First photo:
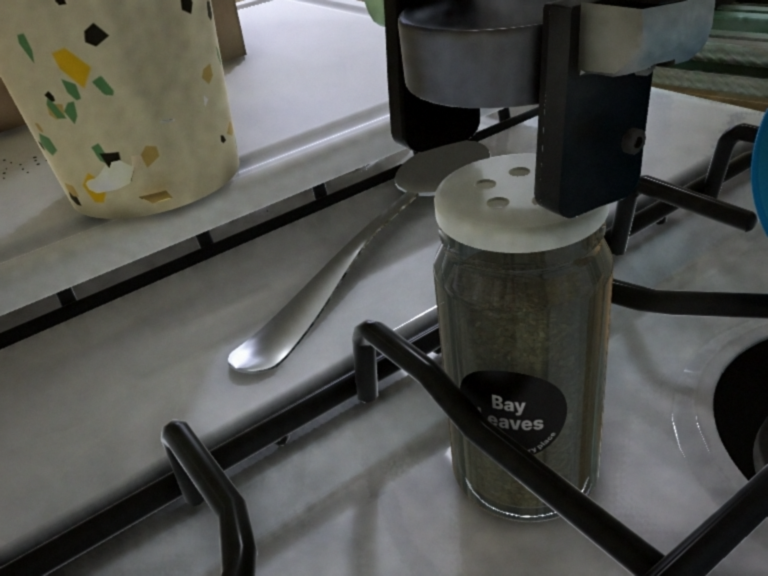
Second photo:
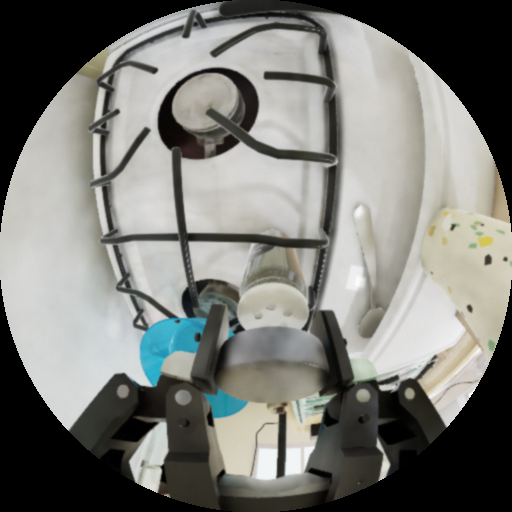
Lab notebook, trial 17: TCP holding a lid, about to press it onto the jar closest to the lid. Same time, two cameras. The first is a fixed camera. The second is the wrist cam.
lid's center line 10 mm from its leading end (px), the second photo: [272, 379]
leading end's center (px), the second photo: [271, 358]
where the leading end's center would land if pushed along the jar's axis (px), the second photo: [272, 315]
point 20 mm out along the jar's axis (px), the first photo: [518, 102]
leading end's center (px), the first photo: [511, 71]
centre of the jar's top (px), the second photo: [273, 318]
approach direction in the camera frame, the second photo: [0.07, -0.42, 0.90]
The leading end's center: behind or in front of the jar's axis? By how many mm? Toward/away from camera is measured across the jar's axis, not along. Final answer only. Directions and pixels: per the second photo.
in front, 2.3 mm
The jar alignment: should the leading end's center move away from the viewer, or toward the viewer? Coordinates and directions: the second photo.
away
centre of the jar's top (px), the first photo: [519, 187]
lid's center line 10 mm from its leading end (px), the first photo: [509, 21]
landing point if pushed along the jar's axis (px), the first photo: [514, 191]
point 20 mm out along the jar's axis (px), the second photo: [272, 348]
